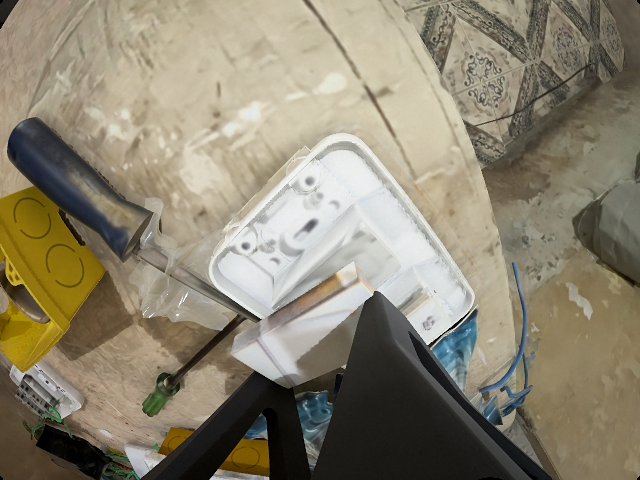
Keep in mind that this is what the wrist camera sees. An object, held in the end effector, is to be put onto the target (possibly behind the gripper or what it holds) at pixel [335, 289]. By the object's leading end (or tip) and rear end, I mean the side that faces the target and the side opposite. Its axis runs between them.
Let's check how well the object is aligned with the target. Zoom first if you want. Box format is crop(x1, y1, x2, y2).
crop(180, 150, 510, 480)
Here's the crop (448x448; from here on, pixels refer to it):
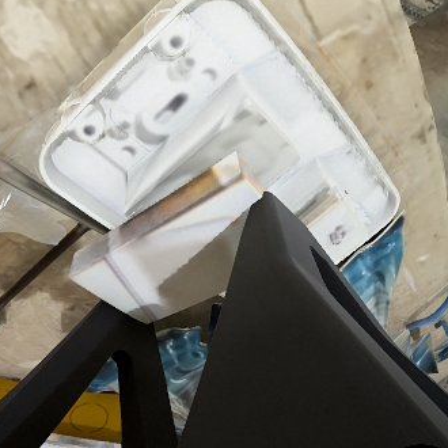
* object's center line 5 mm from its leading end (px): (184, 262)

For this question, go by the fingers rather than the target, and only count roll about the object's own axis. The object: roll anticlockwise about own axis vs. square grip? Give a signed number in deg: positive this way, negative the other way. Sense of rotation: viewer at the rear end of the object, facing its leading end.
-6
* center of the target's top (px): (211, 188)
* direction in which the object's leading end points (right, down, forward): [-0.01, -0.44, 0.90]
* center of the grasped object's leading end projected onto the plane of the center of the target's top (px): (178, 198)
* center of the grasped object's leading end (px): (184, 246)

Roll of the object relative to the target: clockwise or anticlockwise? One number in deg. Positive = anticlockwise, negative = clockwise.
-6
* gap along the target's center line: 18 mm
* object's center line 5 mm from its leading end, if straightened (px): (187, 262)
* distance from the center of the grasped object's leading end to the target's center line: 9 mm
